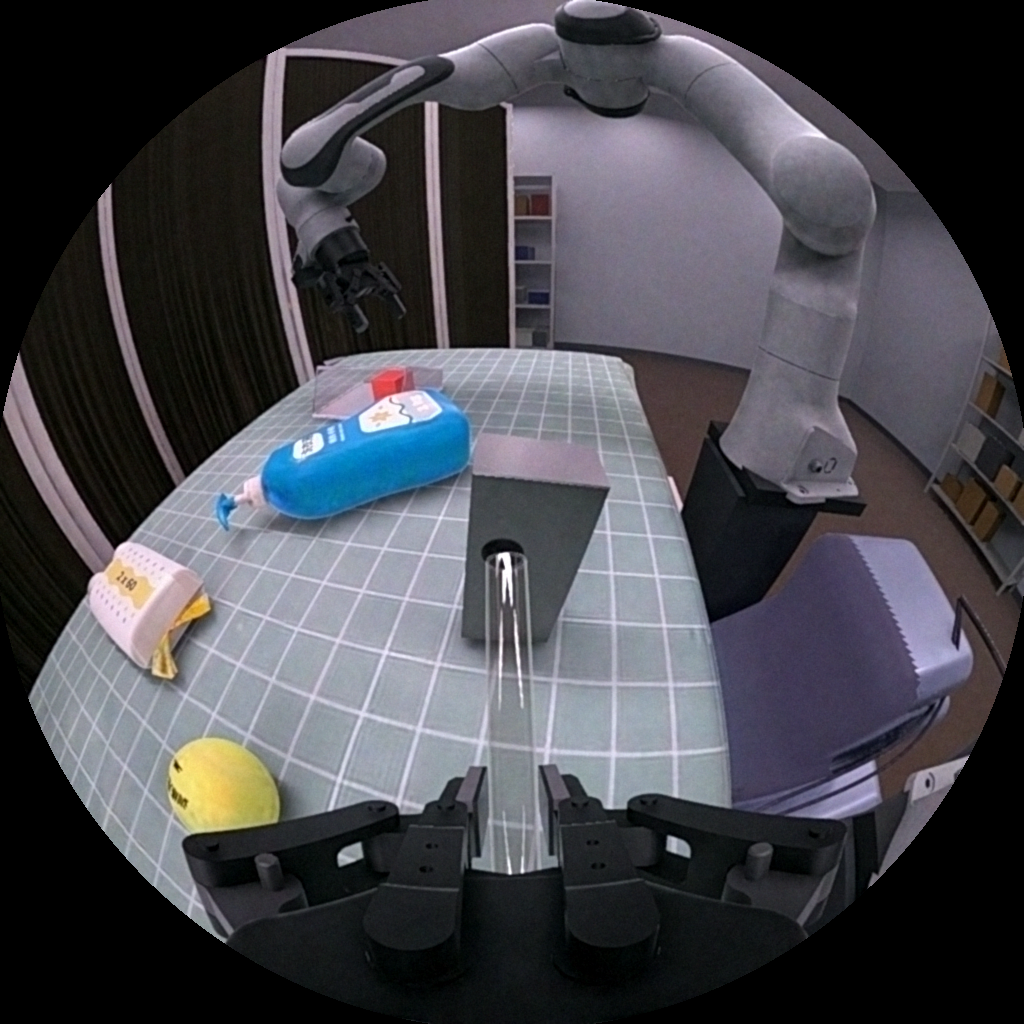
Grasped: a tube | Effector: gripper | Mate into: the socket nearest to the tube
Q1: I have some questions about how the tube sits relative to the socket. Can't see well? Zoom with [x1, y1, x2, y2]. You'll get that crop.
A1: [430, 470, 640, 680]
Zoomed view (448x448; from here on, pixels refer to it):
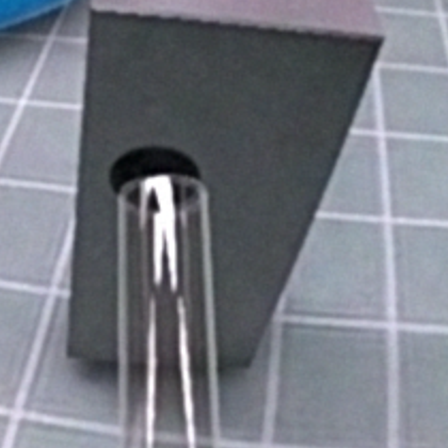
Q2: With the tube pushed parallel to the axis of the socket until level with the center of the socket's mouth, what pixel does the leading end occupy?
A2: (163, 179)
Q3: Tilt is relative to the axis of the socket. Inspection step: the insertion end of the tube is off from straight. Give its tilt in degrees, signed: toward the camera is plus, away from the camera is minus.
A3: 15.8°
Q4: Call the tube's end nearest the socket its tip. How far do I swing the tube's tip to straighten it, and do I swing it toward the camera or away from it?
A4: 15.8°, away from the camera
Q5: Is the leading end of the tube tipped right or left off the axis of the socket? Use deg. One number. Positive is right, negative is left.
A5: -1.2
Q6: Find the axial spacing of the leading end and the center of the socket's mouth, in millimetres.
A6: 4.7
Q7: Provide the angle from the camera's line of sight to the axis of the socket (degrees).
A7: 46.9
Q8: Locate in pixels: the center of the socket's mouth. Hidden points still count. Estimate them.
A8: (154, 178)
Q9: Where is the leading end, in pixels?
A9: (163, 194)
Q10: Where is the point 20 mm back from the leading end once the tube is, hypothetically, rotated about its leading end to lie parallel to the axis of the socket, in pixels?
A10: (163, 267)
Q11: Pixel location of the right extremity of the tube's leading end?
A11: (207, 193)
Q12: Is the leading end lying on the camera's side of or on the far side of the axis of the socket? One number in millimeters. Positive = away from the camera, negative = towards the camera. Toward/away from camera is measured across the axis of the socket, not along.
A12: +0.2
